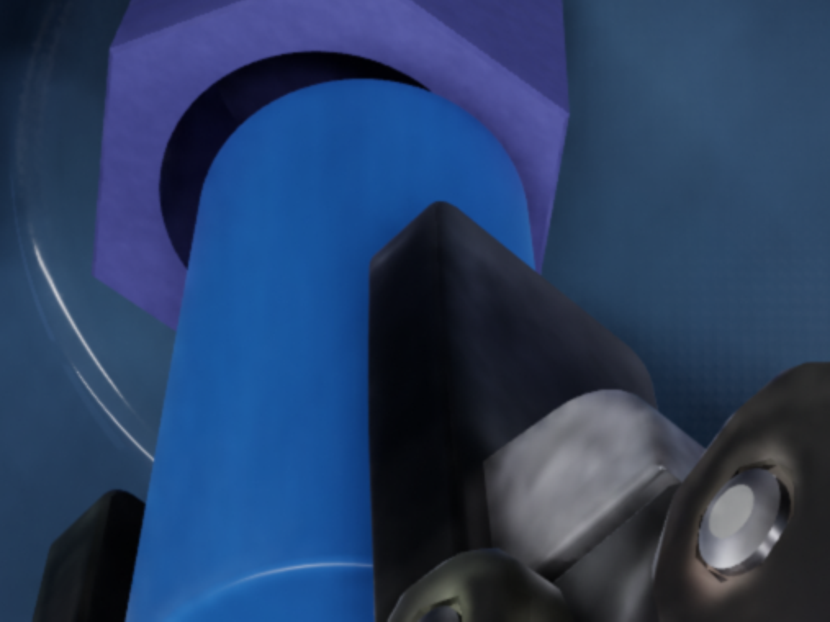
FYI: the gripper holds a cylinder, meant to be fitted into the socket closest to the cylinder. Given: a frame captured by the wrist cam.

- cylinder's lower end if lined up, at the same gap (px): [320, 215]
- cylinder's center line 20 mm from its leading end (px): [359, 358]
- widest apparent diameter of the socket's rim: 331 px
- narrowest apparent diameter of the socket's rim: 286 px
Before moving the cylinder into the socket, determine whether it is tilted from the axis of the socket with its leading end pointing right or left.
left
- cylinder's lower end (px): [363, 222]
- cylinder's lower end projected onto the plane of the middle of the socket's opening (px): [365, 206]
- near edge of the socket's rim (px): [345, 53]
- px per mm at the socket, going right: 10.9
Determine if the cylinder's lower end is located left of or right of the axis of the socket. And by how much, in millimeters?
3.9 mm right
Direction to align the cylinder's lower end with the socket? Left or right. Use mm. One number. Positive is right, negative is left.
-3.9
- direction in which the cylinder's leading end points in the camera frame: [0.02, -0.35, 0.94]
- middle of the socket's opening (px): [323, 200]
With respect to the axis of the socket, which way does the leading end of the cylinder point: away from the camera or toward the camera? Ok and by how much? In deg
0°
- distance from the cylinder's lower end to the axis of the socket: 3.9 mm
